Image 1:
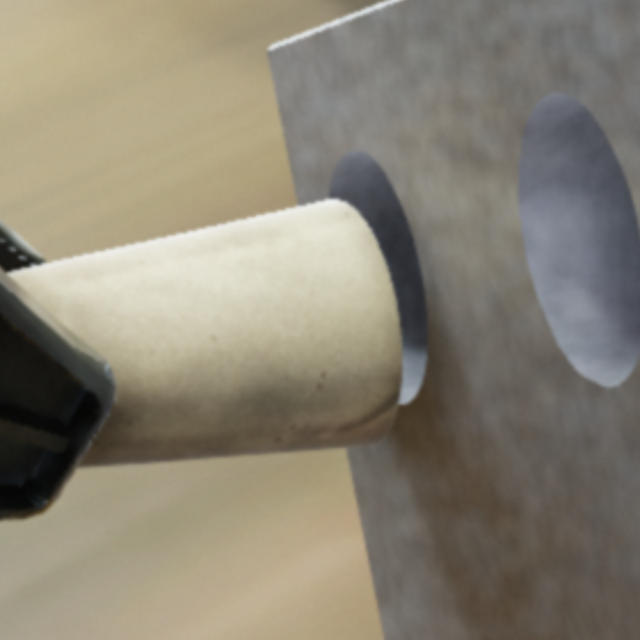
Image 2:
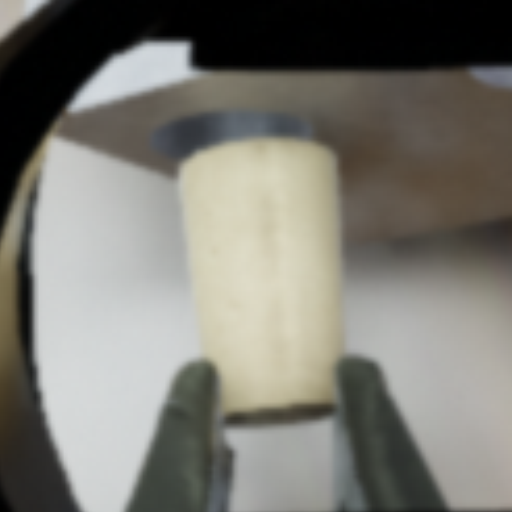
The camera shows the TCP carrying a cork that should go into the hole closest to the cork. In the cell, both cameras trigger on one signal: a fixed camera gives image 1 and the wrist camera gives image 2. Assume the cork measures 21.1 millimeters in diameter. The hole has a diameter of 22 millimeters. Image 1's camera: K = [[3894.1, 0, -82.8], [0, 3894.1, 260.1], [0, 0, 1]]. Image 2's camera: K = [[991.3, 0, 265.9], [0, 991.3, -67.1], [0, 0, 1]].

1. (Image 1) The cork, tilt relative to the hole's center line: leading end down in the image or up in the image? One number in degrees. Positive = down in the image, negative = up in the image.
2.6

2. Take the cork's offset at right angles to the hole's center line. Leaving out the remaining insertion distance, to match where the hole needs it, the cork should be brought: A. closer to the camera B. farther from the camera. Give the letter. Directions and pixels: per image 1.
B

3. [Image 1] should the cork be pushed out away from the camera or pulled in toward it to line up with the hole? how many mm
pushed out away from the camera, 1.9 mm

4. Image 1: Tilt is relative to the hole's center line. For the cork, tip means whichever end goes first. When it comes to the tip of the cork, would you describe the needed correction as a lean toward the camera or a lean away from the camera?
Toward

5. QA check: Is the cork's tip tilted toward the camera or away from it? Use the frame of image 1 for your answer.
The tip is tilted 2.9° away from the camera.
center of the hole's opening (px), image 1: (376, 277)
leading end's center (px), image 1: (352, 322)
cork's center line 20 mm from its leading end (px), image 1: (131, 355)
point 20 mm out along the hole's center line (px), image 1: (155, 321)
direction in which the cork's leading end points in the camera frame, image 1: [0.95, -0.14, 0.27]
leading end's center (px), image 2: (257, 166)
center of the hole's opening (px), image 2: (231, 138)
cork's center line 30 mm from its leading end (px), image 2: (278, 414)
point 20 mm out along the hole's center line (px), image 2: (238, 295)
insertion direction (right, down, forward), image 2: [-0.06, -0.87, 0.49]
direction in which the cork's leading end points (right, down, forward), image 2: [-0.08, -0.84, 0.54]
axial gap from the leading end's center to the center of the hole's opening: 3.5 mm
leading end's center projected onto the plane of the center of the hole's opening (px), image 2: (256, 141)
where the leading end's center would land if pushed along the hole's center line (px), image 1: (391, 314)

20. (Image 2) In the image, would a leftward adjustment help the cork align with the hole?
Yes

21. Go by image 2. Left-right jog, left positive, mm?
3.4 mm
